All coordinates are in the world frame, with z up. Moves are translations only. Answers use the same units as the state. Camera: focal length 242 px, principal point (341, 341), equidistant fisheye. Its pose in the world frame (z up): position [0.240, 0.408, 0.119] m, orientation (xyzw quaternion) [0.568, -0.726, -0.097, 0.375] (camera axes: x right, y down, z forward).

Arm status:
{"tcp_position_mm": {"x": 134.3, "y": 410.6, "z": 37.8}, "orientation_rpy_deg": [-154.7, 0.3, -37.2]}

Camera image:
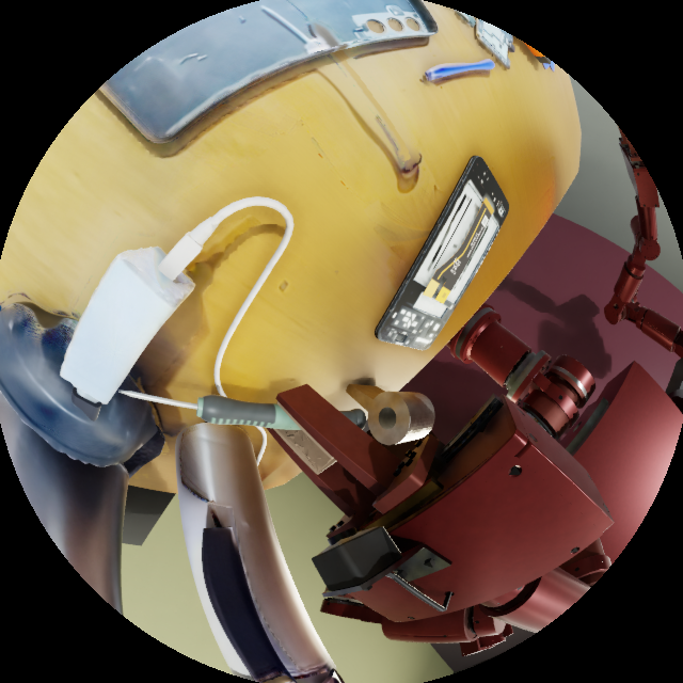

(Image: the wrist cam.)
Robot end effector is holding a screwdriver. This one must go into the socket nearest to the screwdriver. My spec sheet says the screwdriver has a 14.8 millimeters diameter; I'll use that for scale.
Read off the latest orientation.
[-154.7, 0.3, -37.2]
